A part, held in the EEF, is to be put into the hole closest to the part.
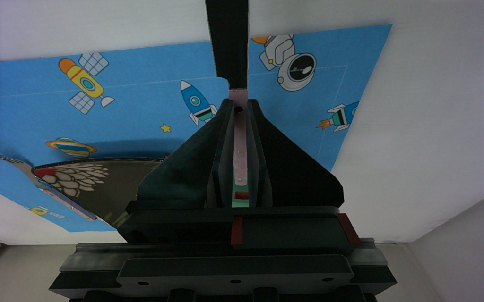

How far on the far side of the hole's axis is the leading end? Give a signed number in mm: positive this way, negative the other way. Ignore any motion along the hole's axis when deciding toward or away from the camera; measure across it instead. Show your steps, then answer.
Leading end at (241, 183), hole at (241, 195)
Gap along the axis ≈ 21.9 mm
Pushed straight in, it lands at (241, 194)
Its miss has a component of 1.1 px away from the camera
Scale that way ≈ 0.72 px/mm
Offset = 1.1 / 0.72 = 1.5 mm
Answer: 1.5
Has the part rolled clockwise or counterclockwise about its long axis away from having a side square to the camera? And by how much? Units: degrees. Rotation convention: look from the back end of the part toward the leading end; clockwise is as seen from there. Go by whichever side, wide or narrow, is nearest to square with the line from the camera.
Clockwise, 4 degrees
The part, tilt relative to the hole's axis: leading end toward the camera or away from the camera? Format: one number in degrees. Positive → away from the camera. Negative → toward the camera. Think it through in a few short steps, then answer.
Leading end at (241, 183)
50 mm back along its center line: (240, 156)
If it were straight, that would be at (239, 150)
The difference has a component of 5.3 px toward the camera
At about 0.76 px/mm, that's 5.3 / 0.76 = 7.0 mm
Its back end leans asin(7.0 / 50) = 8° that way, so its leading end points away from the camera
Answer: 8
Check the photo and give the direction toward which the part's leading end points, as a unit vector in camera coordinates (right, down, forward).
[0.01, 0.63, 0.78]
